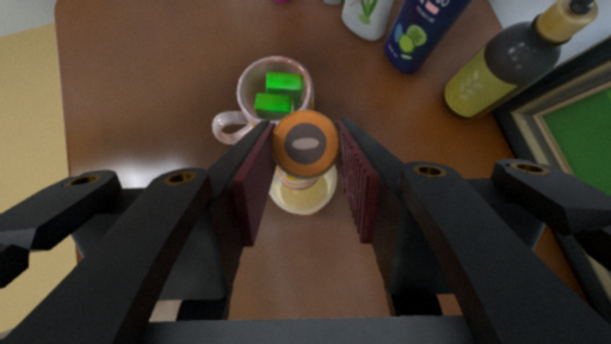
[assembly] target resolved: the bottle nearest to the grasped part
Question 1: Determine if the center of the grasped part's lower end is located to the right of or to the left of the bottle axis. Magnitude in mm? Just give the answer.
7 mm right
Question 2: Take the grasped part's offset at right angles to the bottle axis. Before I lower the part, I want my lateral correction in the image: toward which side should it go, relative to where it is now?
The left.
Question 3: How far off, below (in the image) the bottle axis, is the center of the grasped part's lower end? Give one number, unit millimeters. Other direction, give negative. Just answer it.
+3
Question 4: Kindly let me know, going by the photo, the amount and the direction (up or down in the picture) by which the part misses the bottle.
Down, 3 mm
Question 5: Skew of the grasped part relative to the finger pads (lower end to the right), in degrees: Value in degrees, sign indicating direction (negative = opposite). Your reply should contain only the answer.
0
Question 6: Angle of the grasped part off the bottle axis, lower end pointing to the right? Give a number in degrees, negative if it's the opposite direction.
-1
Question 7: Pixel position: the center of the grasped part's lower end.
[305, 148]
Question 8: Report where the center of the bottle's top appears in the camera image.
[298, 165]
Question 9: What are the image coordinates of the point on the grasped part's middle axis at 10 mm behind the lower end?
[305, 145]
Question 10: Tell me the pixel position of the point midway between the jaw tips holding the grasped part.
[305, 142]
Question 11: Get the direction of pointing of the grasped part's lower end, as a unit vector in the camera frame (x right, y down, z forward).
[0.01, 0.06, 1.00]
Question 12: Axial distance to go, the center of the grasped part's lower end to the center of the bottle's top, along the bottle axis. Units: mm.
Can't tell exactly when looking along the axis: about 37 to 55 mm. A look from the side would settle it.
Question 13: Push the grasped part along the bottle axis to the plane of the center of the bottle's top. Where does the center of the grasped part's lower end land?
[307, 169]
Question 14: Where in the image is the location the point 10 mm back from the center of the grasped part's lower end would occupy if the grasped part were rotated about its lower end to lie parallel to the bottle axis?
[305, 142]
